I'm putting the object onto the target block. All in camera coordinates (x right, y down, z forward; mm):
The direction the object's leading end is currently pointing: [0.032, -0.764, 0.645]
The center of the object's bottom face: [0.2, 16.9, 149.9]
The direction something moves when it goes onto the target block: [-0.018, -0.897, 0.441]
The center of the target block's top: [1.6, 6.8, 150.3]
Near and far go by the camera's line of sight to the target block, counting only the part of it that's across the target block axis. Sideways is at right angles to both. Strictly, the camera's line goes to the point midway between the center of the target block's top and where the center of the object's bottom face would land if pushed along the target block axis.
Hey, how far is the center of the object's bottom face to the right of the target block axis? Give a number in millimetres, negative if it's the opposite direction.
-1.7
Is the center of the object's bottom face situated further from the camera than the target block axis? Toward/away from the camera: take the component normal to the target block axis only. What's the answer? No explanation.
Yes
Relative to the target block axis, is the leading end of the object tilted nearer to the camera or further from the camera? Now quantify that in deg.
Further, 14°
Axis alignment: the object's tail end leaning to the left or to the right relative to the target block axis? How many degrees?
Left, 3°
